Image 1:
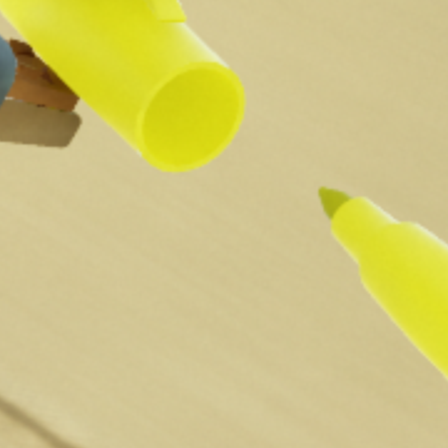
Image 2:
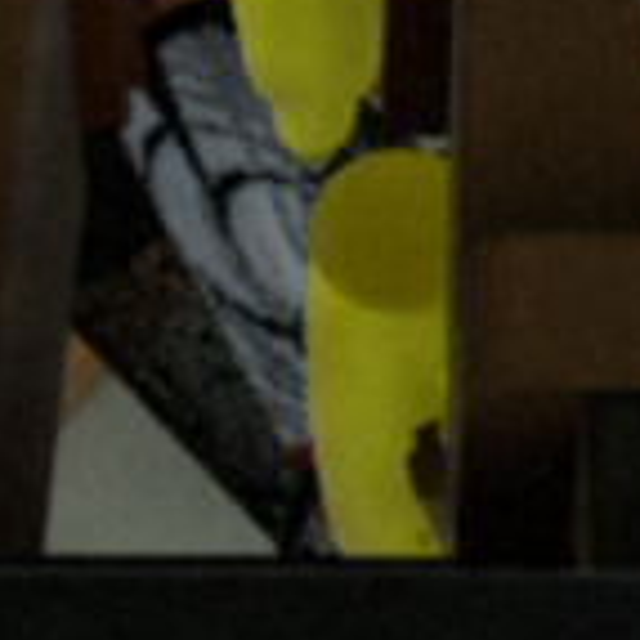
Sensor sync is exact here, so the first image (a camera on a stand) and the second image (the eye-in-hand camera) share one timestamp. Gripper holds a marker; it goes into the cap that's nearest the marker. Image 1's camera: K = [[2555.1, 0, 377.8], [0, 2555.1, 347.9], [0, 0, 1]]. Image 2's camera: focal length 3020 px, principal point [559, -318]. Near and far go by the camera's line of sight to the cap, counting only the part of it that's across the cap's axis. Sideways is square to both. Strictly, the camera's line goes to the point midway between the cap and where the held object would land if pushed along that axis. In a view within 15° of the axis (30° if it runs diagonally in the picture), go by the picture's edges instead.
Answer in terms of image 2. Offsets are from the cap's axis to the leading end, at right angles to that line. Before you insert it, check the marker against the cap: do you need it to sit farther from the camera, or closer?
Farther
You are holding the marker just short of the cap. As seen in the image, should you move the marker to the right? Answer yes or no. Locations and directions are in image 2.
Yes
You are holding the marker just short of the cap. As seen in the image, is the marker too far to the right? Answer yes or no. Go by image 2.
No
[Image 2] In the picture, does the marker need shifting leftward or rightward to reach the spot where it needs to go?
It needs shifting rightward.
